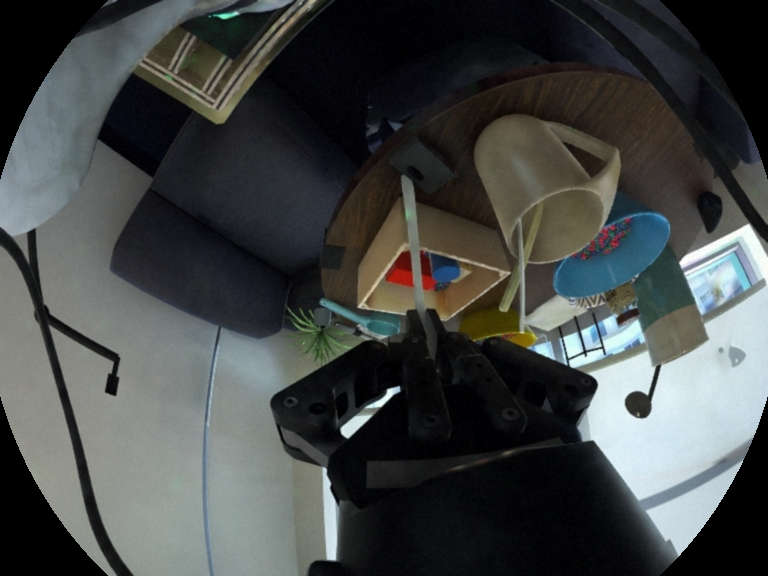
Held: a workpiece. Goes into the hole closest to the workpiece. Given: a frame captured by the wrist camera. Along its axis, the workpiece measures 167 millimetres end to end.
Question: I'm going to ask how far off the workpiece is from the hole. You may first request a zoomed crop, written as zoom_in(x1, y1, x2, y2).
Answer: zoom_in(350, 130, 450, 230)
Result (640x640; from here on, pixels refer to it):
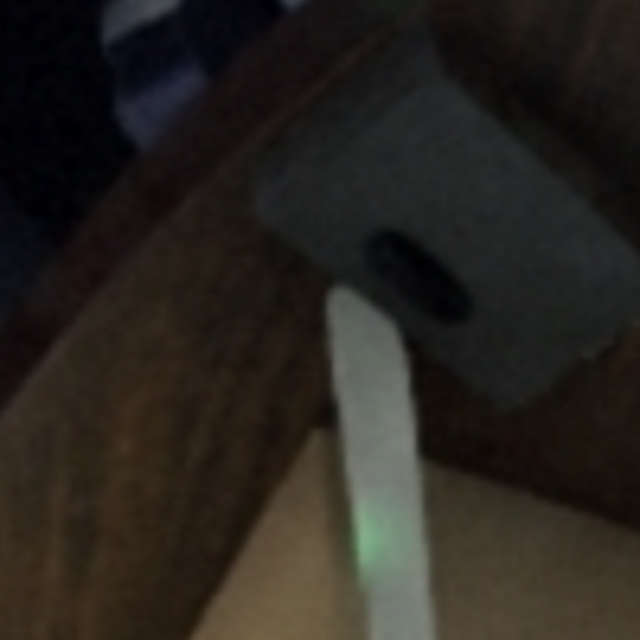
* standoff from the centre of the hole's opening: 1.4 mm
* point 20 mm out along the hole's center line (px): x=435, y=368
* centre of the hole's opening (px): x=418, y=277
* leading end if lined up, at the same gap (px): x=419, y=283
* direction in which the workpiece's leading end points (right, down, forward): [-0.02, -0.89, 0.45]
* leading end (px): x=364, y=310
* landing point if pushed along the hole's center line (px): x=363, y=304
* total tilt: 4 deg
